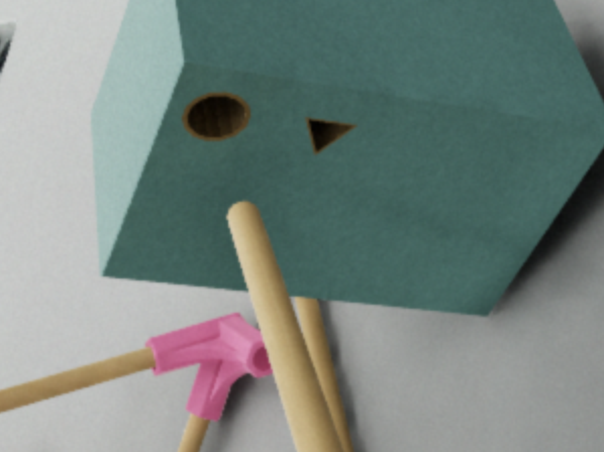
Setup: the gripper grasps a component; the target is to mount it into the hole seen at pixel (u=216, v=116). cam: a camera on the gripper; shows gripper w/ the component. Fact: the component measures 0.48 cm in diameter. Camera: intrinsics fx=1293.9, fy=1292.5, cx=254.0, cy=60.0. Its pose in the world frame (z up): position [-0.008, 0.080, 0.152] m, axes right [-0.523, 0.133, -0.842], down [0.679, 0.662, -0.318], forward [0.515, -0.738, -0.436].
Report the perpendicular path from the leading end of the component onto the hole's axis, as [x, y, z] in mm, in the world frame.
[-5.4, 0.0, 6.1]
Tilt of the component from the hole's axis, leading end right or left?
left
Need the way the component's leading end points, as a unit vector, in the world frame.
[0.32, -0.93, -0.16]
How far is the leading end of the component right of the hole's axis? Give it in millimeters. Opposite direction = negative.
1.5
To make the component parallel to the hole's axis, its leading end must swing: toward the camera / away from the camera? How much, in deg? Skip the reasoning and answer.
toward, 20°
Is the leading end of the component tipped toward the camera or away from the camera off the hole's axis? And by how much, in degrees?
away, 20°
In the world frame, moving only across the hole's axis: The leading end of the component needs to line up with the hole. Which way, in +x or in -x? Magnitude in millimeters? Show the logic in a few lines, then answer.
Move right ≈ -1.5 mm, along [-0.61, 0.00, -0.79]
Move away from the camera ≈ -8.0 mm, along [0.79, 0.00, -0.61]
x: -1.5 × -0.61 + -8.0 × 0.79 = -5.4 mm
So: -x, 5.4 mm
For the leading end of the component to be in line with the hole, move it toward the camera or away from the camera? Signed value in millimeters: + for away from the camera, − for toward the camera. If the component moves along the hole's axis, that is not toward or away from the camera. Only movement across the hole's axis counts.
-8.0
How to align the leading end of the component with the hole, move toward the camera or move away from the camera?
toward
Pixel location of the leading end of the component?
(243, 214)
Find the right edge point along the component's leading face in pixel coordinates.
(259, 211)
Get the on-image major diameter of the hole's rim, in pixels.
59 px
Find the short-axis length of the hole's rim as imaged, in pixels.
41 px
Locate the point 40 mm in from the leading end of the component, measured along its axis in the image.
(294, 373)
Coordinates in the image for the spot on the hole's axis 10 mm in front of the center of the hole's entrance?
(224, 165)
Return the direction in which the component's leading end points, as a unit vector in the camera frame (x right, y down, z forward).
[-0.16, -0.35, 0.92]
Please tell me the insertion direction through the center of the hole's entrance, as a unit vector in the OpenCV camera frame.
[-0.13, -0.66, 0.74]
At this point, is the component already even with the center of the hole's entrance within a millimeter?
no
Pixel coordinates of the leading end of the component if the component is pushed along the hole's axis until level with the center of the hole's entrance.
(232, 152)
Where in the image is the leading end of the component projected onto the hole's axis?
(226, 179)
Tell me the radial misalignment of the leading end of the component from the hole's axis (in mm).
8.1 mm
